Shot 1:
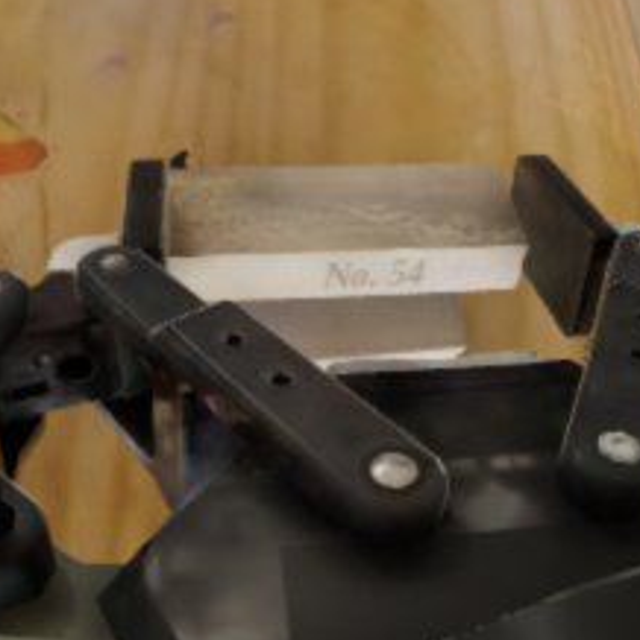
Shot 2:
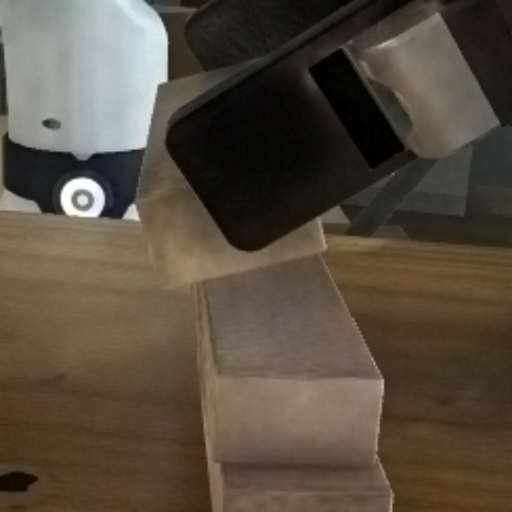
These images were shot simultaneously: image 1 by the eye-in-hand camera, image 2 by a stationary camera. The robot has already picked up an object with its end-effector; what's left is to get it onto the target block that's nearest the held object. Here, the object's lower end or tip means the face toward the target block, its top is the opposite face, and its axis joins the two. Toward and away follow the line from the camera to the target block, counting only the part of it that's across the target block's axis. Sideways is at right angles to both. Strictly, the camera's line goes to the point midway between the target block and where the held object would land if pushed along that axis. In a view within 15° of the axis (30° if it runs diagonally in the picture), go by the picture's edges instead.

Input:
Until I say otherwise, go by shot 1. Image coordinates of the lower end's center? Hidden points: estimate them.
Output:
[337, 252]
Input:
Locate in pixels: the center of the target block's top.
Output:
[309, 310]
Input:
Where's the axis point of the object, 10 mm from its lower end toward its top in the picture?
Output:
[343, 220]
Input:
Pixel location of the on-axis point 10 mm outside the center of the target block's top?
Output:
[318, 295]
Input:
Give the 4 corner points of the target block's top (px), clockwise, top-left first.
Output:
[139, 268], [449, 251], [470, 348], [146, 374]
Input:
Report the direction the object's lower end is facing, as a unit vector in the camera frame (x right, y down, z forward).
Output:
[-0.02, 0.70, 0.71]
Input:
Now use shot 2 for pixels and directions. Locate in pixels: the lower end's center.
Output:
[236, 190]
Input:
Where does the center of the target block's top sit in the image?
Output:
[271, 288]
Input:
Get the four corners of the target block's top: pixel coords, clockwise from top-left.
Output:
[192, 225], [310, 229], [388, 380], [214, 376]
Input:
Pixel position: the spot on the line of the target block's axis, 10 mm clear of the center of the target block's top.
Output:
[275, 235]
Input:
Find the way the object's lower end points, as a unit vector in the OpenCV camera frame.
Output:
[0.26, 0.90, 0.36]
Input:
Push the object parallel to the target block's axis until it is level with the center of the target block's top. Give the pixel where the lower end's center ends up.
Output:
[231, 280]
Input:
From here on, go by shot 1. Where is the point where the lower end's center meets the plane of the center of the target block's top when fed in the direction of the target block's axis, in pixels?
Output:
[320, 281]
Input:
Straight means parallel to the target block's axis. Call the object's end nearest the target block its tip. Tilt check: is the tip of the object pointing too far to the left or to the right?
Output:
right
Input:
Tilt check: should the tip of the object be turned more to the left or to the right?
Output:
left
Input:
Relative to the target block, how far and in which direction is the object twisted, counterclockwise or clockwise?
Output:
It's twisted 4° clockwise.
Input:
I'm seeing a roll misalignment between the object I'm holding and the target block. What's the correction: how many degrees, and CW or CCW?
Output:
4° CCW
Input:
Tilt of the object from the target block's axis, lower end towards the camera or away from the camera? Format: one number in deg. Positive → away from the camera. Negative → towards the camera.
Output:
-13
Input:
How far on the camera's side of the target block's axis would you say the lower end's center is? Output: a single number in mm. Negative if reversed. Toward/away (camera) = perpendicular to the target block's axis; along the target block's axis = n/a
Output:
-7.9
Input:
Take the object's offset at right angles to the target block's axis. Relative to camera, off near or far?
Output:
Far
